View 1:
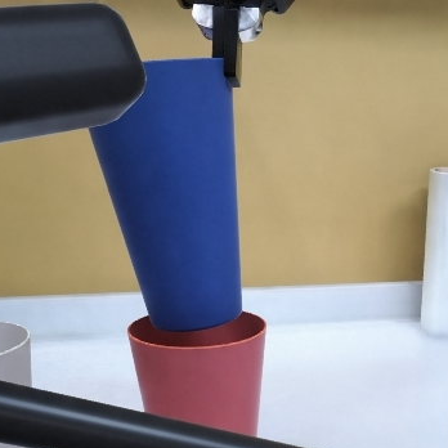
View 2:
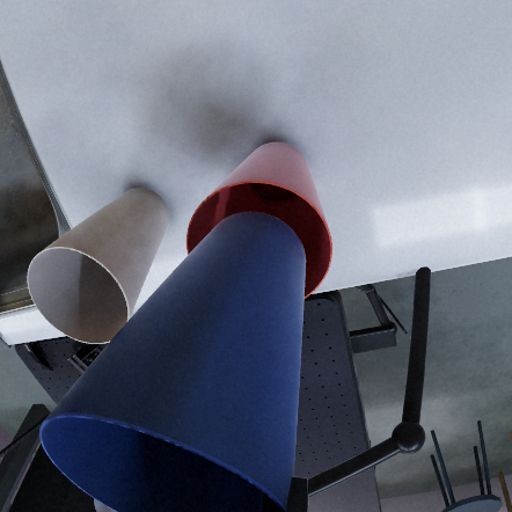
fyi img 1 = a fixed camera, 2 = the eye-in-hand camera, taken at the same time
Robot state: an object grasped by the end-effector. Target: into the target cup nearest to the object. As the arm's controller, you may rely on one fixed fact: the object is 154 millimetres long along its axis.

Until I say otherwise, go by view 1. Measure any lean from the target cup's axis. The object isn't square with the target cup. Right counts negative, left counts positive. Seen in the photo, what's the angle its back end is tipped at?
6.3°
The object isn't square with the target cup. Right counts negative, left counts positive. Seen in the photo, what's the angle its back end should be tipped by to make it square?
-6.3°
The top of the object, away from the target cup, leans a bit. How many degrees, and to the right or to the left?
6.3° to the left
